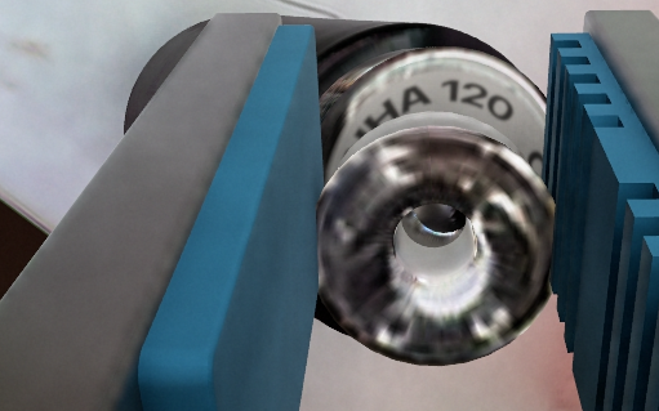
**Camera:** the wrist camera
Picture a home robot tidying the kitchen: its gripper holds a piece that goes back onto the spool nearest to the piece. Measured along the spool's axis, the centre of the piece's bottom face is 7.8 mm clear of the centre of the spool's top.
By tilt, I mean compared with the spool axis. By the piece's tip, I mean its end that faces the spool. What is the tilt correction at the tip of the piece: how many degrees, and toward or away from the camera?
18° toward the camera
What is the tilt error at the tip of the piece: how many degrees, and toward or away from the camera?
18° away from the camera
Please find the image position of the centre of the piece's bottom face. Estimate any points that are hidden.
[433, 216]
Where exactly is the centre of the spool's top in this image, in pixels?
[446, 196]
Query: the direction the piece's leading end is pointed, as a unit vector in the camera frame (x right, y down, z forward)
[0.00, -0.27, 0.96]
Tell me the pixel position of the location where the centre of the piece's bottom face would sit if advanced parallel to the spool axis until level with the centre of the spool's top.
[404, 205]
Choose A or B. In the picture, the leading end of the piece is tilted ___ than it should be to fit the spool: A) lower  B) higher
B
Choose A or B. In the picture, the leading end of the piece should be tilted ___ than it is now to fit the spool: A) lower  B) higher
A
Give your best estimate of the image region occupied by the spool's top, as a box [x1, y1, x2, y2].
[302, 47, 574, 341]
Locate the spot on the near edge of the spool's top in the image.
[310, 148]
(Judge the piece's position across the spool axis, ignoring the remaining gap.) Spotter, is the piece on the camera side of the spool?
Yes
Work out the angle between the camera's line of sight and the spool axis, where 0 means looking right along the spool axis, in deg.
25°
